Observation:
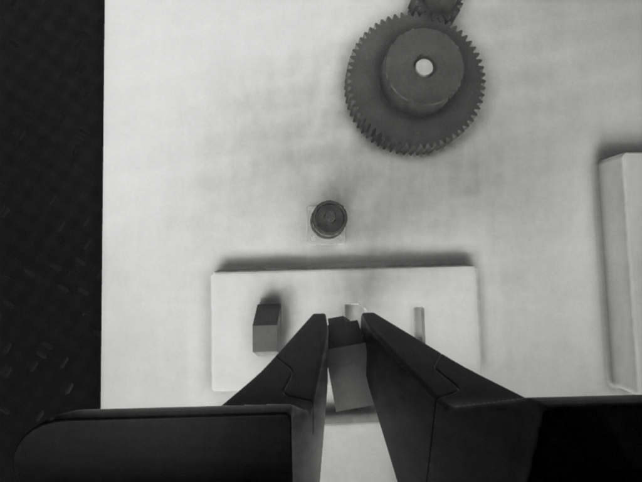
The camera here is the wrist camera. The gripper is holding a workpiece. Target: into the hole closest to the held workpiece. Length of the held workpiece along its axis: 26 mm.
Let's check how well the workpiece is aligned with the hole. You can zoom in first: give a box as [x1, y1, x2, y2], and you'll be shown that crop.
[280, 300, 390, 410]
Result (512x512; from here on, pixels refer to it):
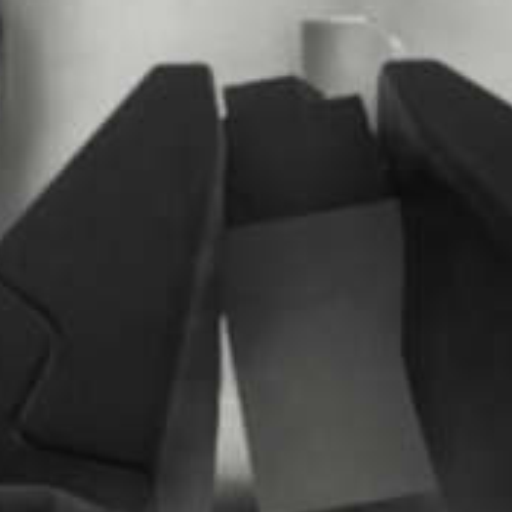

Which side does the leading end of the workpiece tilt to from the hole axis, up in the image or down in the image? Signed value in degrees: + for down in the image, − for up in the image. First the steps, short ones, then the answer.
Leading end at (286,172)
20 mm back along its center line: (316,311)
If it were straight, that would be at (315,243)
The difference has a component of 70.5 px down in the image
At about 14.91 px/mm, that's 70.5 / 14.91 = 4.7 mm
Its rear end leans asin(4.7 / 20) = 14° that way, so its leading end points up in the image
Answer: -14

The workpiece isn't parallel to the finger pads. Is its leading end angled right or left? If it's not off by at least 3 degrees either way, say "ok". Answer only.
ok
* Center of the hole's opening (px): (355,119)
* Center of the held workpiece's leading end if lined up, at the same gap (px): (385,161)
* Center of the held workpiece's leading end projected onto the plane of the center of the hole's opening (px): (268,128)
